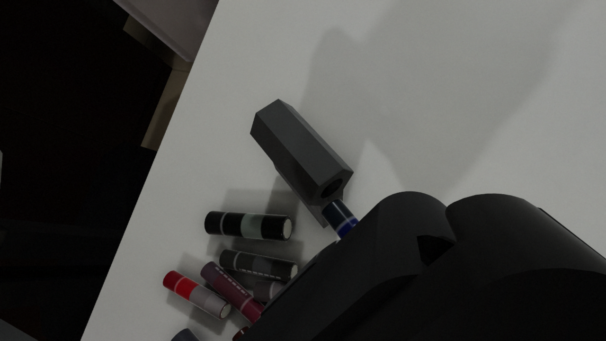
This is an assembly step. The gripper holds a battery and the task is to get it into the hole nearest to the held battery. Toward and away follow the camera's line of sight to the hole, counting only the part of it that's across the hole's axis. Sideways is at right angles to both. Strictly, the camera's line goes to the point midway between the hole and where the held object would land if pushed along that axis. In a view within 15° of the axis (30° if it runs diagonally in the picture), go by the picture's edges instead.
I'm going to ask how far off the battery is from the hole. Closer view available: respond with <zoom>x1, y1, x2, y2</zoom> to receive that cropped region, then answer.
<zoom>280, 150, 380, 250</zoom>
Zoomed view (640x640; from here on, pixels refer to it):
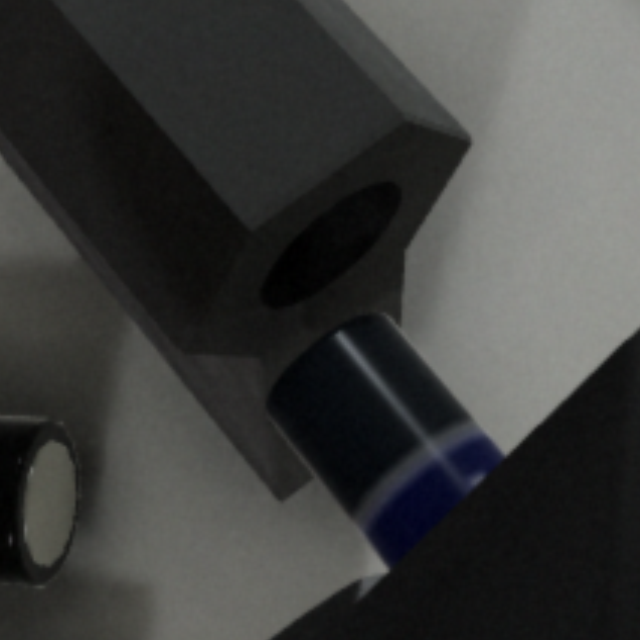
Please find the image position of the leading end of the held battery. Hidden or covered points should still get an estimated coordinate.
(315, 350)
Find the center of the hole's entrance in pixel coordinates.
(331, 246)
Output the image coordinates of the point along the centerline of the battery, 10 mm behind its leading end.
(411, 467)
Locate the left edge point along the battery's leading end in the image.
(255, 401)
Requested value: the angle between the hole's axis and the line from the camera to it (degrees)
71 degrees
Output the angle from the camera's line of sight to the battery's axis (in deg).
73 degrees
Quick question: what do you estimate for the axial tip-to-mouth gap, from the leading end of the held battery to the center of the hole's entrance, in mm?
3.1 mm
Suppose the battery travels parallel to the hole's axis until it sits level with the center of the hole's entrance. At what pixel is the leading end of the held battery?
(286, 316)
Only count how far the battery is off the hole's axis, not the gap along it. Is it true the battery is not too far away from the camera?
No
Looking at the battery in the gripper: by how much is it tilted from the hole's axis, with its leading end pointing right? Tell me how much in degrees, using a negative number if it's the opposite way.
1
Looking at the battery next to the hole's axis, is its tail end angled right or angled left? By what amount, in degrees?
Left, 1 degree
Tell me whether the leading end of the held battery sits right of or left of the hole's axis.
Left
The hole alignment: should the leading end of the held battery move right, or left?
Right
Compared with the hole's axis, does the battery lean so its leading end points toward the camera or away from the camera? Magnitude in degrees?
0 degrees
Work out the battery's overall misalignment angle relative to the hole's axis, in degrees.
1 degree
